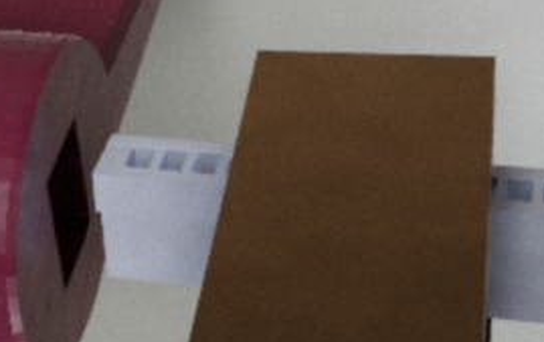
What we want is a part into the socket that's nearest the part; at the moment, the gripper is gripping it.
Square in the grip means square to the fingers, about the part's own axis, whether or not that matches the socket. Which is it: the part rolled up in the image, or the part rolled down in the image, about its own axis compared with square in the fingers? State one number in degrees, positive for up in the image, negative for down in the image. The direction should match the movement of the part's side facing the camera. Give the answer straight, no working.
+10
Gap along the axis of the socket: 2.8 mm
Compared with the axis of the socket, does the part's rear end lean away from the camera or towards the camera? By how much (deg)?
0°
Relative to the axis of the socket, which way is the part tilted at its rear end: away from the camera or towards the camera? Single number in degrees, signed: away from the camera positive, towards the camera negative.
0
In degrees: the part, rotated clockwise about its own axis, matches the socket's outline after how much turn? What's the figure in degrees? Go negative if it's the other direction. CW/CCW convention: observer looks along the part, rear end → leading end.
-9
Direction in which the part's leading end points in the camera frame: [-0.94, -0.06, 0.33]
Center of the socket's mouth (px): [69, 203]
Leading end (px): [105, 204]
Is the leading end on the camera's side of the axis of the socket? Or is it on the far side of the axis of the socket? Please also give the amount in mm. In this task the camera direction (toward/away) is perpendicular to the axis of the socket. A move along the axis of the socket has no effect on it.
Camera's side, 1.8 mm
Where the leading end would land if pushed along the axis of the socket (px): [61, 200]
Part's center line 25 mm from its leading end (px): [525, 244]
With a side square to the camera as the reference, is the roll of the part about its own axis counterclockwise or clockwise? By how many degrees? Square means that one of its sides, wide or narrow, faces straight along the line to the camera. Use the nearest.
Counterclockwise, 34°
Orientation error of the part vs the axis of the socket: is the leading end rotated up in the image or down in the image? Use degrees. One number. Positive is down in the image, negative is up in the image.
0
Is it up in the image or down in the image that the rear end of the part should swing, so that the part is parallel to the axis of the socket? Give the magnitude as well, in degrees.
0°
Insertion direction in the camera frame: [-0.94, -0.07, 0.32]
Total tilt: 0°
